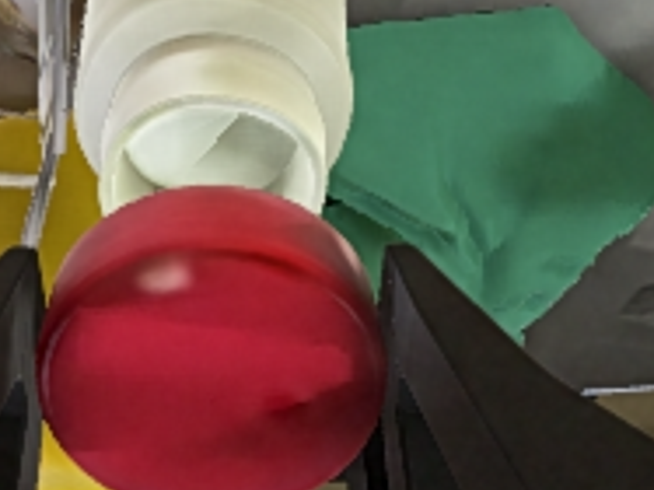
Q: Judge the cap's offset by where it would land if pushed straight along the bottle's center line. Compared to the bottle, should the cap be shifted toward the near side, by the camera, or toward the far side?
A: Toward the far side, 2 mm.
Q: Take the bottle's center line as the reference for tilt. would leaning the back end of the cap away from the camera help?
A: yes
